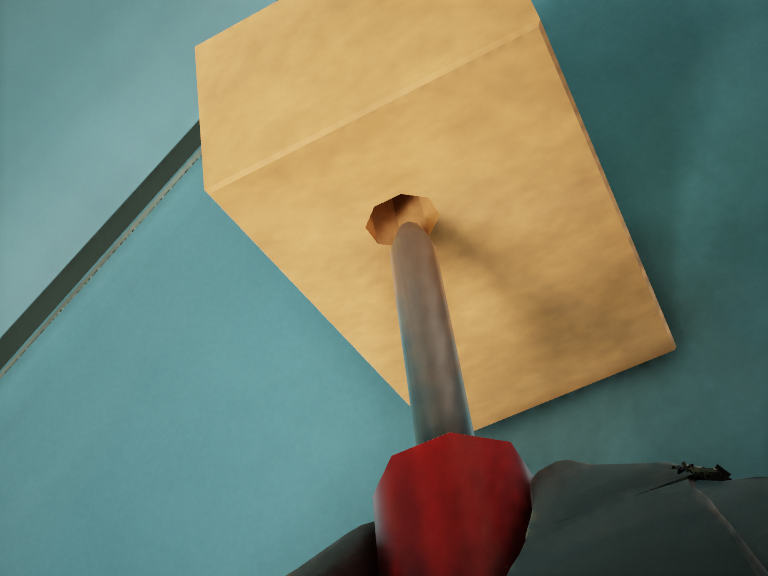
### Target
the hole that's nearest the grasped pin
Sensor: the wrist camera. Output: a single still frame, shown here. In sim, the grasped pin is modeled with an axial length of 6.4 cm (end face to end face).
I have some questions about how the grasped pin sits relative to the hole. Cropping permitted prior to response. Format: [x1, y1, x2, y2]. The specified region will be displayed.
[260, 140, 560, 440]
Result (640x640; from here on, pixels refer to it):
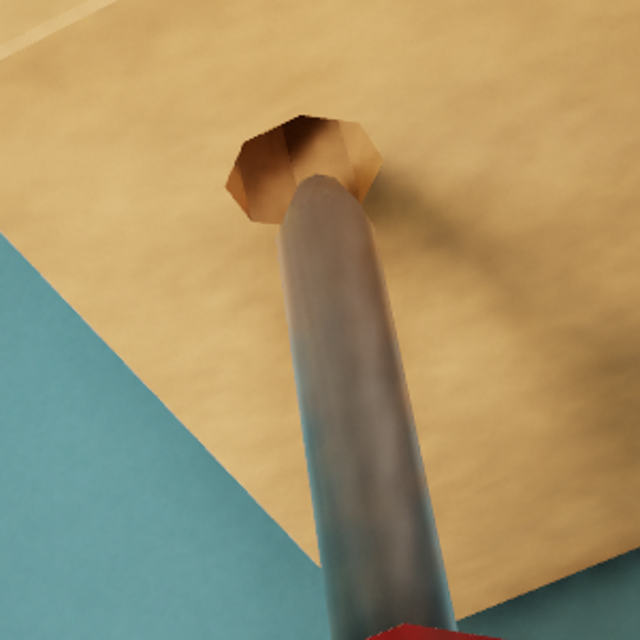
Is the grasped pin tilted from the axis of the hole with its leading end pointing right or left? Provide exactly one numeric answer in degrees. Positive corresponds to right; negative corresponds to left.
3
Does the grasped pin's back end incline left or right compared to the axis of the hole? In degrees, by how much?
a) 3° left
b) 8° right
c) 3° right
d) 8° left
a
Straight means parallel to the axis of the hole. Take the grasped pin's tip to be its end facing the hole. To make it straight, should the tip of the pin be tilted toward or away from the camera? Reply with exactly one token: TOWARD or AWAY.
TOWARD
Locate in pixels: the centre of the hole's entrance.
[304, 173]
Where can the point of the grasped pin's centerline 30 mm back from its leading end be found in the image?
[386, 588]
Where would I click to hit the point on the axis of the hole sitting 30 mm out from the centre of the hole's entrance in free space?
[423, 628]
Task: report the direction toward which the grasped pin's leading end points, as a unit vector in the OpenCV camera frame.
[-0.08, -0.63, 0.77]
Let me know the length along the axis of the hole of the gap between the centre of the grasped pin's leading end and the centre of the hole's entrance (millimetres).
1.5 mm
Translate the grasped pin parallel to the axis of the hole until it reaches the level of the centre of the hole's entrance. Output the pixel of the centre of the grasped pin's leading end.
[312, 172]
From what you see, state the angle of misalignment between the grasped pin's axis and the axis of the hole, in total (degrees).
11°
